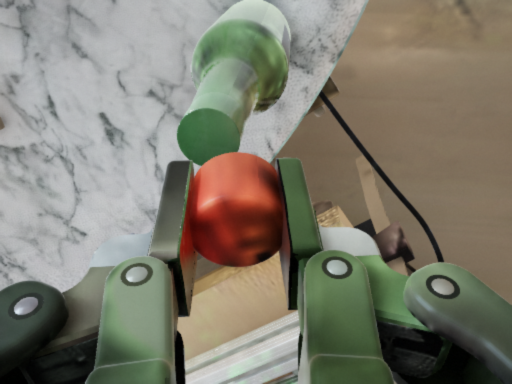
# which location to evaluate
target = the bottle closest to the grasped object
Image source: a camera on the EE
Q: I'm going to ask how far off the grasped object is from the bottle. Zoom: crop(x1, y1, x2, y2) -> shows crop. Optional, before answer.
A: crop(110, 60, 360, 310)
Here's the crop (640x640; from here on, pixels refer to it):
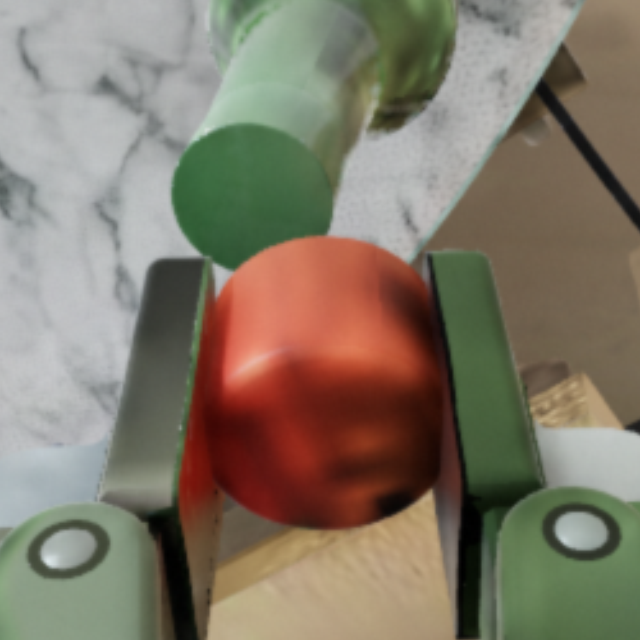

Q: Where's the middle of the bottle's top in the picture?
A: (251, 202)

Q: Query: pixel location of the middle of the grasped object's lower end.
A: (326, 331)

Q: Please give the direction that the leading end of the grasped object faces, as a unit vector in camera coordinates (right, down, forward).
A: [-0.05, -0.62, 0.78]

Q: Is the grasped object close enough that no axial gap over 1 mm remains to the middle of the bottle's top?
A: no

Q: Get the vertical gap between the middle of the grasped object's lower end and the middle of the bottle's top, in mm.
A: 28 mm

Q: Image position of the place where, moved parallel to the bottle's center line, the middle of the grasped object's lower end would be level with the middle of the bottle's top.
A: (351, 226)

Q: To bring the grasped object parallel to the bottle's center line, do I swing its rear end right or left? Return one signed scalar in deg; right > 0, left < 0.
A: -10.1

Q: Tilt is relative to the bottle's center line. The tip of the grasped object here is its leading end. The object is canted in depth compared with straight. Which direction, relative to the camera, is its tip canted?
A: Toward the camera

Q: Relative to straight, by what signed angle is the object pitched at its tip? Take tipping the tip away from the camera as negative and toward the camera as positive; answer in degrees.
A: +6.6°

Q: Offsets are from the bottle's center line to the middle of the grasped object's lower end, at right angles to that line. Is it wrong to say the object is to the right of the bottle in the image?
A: No

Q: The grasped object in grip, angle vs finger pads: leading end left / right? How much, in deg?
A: left, 0.1 degrees
